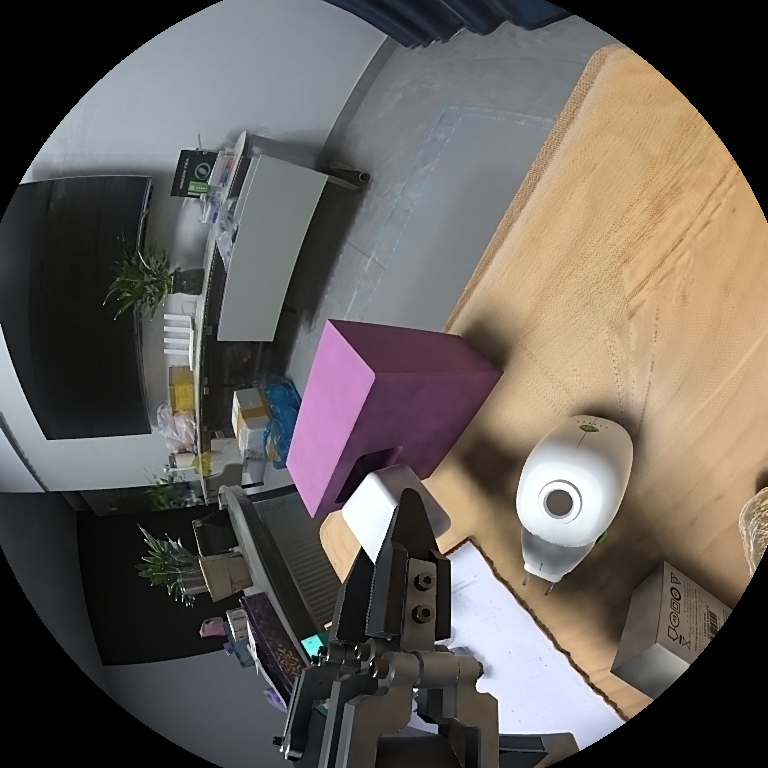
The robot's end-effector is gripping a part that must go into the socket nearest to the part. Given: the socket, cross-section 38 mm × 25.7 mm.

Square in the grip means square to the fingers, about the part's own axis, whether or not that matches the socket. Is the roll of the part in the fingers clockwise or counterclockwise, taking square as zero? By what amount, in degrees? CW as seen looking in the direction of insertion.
7 degrees clockwise
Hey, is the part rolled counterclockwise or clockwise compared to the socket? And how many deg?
6 degrees clockwise
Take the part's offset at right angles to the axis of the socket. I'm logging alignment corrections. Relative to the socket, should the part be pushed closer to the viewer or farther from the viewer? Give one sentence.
It should be pushed closer to the viewer.
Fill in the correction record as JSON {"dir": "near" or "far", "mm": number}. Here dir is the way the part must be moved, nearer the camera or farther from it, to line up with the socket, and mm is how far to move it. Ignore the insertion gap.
{"dir": "near", "mm": 1.8}
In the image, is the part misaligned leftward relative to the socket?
Yes
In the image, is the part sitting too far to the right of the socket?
No
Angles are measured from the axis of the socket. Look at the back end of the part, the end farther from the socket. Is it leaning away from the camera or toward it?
Away
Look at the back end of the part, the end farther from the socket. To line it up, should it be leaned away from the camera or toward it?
Toward it
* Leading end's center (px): (369, 485)
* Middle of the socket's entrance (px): (368, 476)
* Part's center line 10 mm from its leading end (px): (382, 502)
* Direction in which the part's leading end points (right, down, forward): [-0.56, -0.64, 0.53]
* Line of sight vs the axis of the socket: 67 degrees
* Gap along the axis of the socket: 3.5 mm
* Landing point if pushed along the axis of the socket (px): (366, 479)
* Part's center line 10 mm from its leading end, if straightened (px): (381, 502)
